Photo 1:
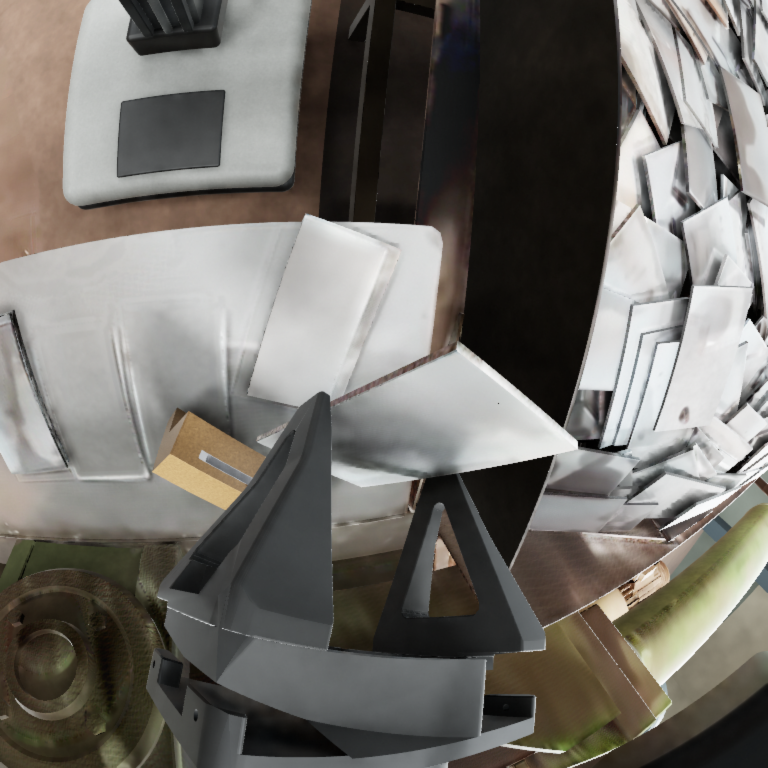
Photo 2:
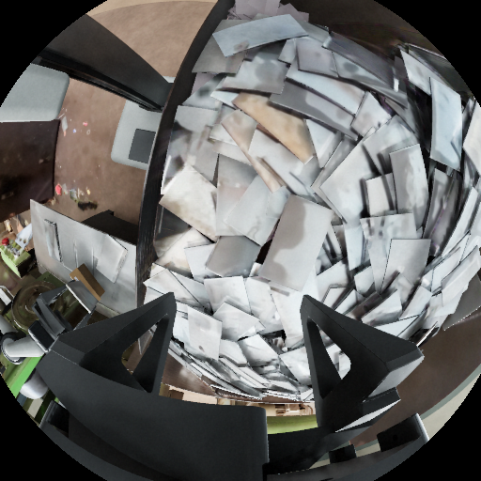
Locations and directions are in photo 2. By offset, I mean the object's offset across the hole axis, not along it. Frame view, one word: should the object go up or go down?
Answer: up
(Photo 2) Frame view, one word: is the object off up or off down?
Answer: down
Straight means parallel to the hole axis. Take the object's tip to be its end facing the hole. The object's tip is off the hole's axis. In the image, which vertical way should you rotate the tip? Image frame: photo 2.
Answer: Down
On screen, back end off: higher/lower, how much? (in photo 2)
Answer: Lower, 7°
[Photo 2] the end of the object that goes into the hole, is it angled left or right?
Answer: right
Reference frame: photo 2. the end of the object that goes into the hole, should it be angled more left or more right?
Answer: left
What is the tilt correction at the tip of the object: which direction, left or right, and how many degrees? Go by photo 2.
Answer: Left, 14°
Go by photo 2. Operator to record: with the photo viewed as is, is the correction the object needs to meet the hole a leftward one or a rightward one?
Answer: Leftward
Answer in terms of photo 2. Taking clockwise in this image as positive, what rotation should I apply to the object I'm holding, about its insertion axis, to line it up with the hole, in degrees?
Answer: +3°
